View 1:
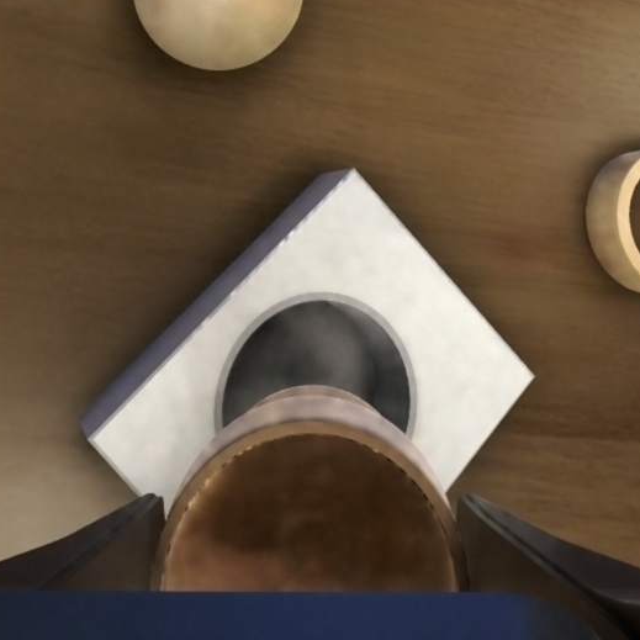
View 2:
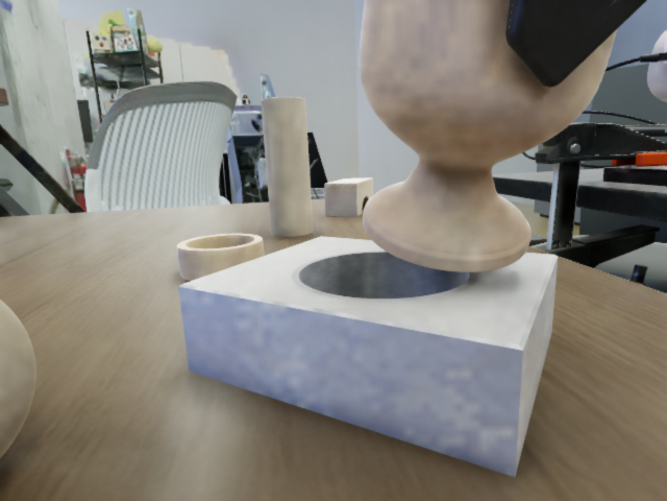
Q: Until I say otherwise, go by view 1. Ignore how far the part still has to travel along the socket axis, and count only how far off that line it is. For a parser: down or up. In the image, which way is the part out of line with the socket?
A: down

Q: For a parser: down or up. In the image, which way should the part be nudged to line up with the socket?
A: up

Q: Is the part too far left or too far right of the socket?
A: left

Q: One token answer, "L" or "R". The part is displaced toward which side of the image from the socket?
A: L

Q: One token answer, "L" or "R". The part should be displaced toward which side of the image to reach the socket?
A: R

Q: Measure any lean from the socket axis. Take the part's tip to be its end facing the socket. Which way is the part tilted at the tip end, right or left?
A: Right

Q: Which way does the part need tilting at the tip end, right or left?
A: Left

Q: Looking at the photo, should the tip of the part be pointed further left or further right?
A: It should be pointed further left.
